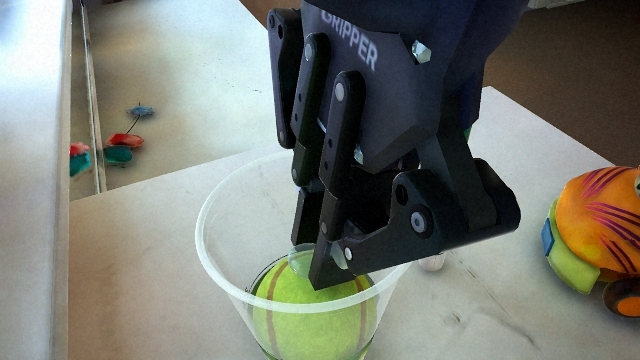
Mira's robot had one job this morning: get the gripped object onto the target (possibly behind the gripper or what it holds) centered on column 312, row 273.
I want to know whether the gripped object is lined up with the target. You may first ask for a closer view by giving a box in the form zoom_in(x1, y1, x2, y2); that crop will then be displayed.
zoom_in(270, 220, 370, 320)
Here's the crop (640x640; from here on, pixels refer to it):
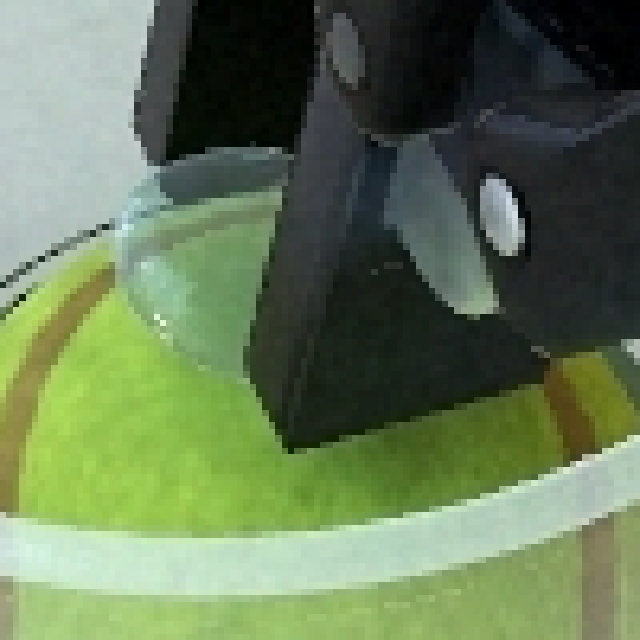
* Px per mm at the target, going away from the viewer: 10.6
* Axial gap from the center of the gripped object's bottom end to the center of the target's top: 6.2 mm
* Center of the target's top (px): [269, 342]
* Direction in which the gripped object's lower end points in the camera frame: [-0.25, 0.75, 0.61]
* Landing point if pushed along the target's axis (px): [248, 340]
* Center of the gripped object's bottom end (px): [244, 286]
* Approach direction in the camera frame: [0.03, 0.77, 0.64]
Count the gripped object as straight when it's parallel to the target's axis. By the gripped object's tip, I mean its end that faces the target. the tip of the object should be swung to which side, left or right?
right
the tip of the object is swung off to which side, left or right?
left
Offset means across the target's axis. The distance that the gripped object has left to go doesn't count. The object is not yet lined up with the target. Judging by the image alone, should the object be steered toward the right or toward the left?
Toward the right
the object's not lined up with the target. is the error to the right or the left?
to the left
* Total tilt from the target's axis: 17 degrees
